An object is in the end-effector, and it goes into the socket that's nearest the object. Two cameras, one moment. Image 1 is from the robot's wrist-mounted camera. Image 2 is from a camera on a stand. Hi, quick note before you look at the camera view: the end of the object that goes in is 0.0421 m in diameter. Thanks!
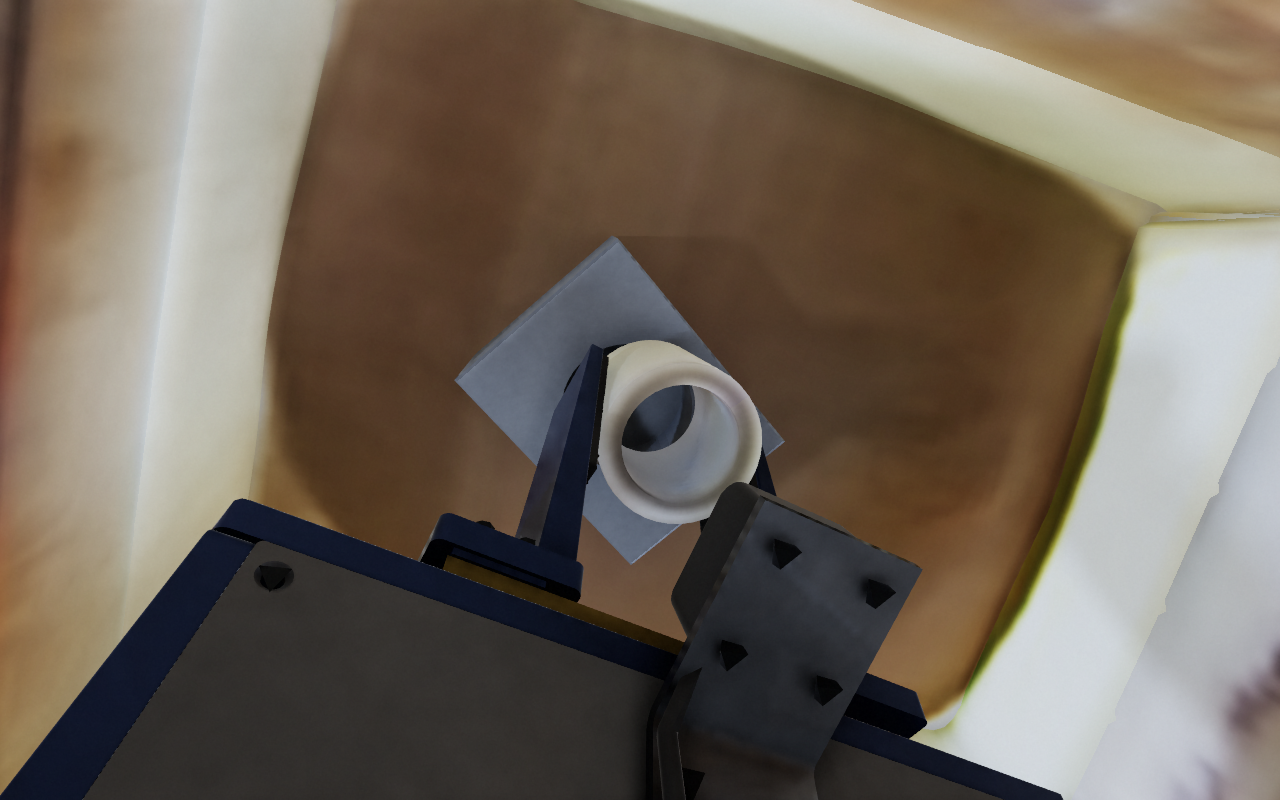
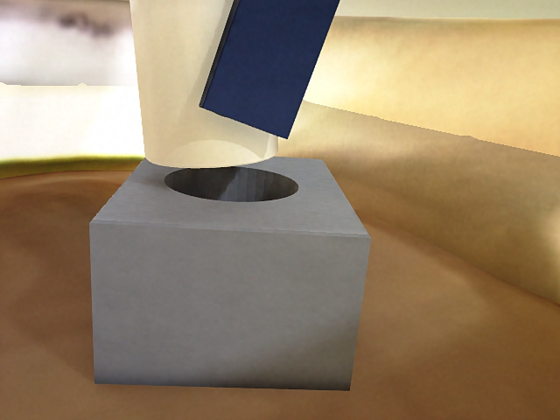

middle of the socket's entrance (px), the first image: [627, 408]
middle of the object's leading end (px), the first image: [648, 405]
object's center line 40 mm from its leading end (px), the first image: [676, 437]
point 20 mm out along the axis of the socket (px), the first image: [631, 425]
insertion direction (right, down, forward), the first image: [-0.08, -0.25, 0.96]
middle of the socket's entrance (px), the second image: [232, 181]
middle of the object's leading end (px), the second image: [212, 154]
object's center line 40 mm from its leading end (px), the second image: [204, 22]
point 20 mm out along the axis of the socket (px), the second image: [235, 120]
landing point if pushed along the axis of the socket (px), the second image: [211, 179]
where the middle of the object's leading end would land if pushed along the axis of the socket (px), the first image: [646, 399]
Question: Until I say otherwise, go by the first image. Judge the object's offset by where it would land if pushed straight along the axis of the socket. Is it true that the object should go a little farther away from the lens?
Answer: Yes
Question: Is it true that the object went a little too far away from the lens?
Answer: No
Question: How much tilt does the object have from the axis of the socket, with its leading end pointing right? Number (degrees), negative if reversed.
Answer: -6
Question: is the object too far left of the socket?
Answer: no
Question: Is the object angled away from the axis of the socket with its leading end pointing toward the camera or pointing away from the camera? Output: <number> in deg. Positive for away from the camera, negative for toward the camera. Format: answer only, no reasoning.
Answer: 1
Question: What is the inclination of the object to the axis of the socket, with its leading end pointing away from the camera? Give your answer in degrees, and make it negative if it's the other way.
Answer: 1
